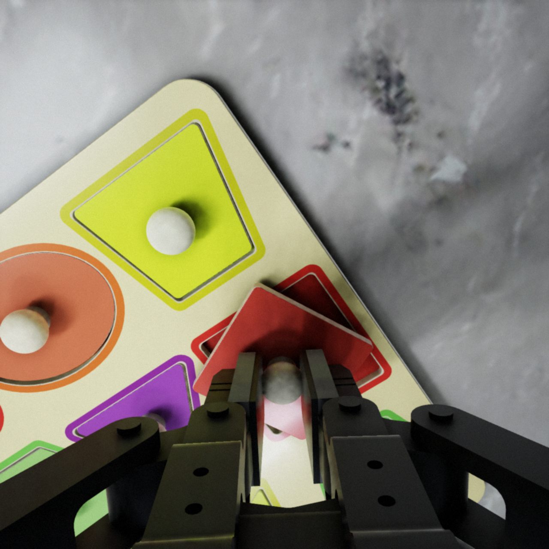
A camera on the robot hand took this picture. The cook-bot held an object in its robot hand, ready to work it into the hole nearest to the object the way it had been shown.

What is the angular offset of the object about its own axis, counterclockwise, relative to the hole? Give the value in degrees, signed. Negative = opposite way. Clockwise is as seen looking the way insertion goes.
25
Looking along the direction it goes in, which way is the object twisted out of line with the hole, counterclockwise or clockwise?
It's twisted 25° counterclockwise out of line.
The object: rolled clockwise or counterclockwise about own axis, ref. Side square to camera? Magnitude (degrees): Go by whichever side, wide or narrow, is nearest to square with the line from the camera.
Clockwise, 33°
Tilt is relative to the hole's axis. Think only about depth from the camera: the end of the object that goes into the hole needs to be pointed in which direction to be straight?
Away from the camera
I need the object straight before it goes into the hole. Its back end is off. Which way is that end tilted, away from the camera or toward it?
Away from the camera.
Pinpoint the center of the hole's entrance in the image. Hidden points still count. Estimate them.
(293, 359)
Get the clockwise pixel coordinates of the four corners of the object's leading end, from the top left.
(256, 280), (373, 341), (303, 434), (192, 383)
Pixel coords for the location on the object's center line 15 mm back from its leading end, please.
(282, 391)
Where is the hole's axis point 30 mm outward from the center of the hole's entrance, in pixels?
(300, 417)
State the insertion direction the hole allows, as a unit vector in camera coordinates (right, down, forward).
[-0.03, -0.36, 0.93]
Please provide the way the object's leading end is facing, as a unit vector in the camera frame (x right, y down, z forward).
[-0.02, -0.39, 0.92]
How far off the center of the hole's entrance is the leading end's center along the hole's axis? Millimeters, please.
2.2 mm
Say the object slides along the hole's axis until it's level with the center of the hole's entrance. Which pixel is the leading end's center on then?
(281, 359)
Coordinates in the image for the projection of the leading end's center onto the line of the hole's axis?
(293, 362)
